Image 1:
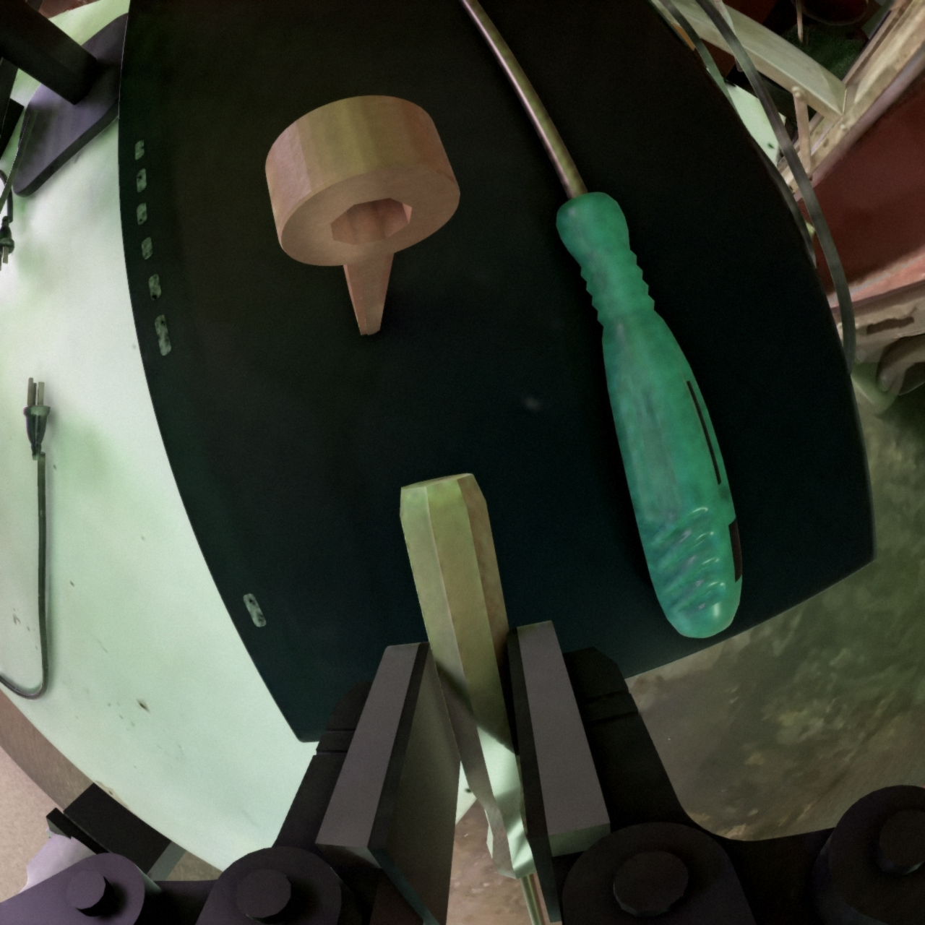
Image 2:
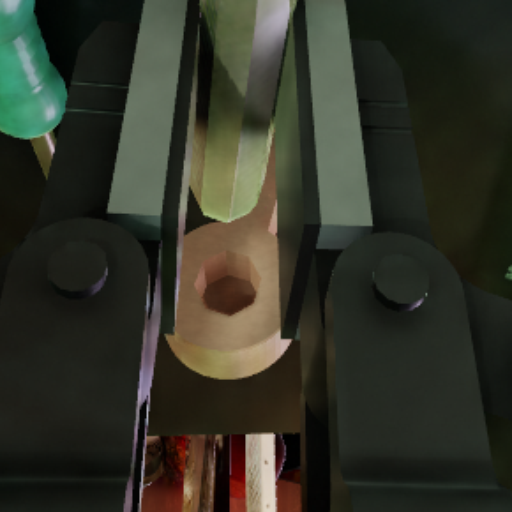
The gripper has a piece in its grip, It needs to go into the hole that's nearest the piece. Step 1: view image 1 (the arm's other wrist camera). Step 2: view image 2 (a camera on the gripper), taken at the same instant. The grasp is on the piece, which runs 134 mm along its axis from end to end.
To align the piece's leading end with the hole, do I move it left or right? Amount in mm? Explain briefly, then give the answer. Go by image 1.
Leading end at x=436, y=480, hole at x=371, y=222
Gap along the axis ≈ 39.6 mm
Pushed straight in, it lands at x=357, y=215
Its miss has a component of 11.8 px left
Scale that way ≈ 6.8 px/mm
Offset = 11.8 / 6.8 = 1.7 mm
Final answer: Right, 1.7 mm

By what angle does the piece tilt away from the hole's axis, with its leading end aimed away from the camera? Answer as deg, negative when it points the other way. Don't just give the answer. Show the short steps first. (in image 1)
Leading end at x=436, y=480
50 mm back along its center line: x=501, y=775
If it were straight, that would be at x=529, y=765
The difference has a component of 2.7 px toward the camera
At about 3.81 px/mm, that's 2.7 / 3.81 = 0.7 mm
Its tail end leans asin(0.7 / 50) = 1° that way, so its leading end points away from the camera
Final answer: 1

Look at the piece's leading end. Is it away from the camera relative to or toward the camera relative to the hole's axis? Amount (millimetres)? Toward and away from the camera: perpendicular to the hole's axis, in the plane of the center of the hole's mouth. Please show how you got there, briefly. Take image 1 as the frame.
Image 1: leading end at x=436, y=480, hole at x=371, y=222
Image 2: leading end at x=225, y=192, hole at x=227, y=282
Let g be the gap along the axis, d the offset away from image 1's camera, and s the offset to the right in image 1
s ≈ -1.7 mm
In image 1 it looks 33.1 mm out along the axis: 0.88 g + 0.48 d + 0.01 s = 33.1
In image 2 it looks 13.9 mm out along the axis: 0.44 g + 0.87 d + 0.23 s = 13.9
Solving: g = 39.6 mm, d = -3.6 mm
Final answer: Toward, 3.6 mm

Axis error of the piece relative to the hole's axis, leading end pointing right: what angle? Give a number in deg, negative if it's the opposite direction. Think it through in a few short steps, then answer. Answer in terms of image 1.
Leading end at x=436, y=480
50 mm back along its center line: x=501, y=775
If it were straight, that would be at x=529, y=765
The difference has a component of 29.9 px left
At about 6.06 px/mm, that's 29.9 / 6.06 = 4.9 mm
Its tail end leans asin(4.9 / 50) = 6° that way, so its leading end points right
Final answer: 6

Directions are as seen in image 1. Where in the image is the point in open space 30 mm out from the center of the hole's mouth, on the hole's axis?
x=427, y=409

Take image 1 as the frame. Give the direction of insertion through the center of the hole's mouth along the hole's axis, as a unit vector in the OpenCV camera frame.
[-0.29, -0.95, -0.06]

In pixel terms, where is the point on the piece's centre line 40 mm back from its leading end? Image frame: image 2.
x=242, y=30

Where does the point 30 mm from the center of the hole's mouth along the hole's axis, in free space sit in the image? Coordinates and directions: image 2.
x=221, y=203

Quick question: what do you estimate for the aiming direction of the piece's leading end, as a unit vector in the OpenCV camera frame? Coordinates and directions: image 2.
[-0.12, 0.60, 0.79]

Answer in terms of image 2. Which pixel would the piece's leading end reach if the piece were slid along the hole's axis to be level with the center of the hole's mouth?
x=233, y=300
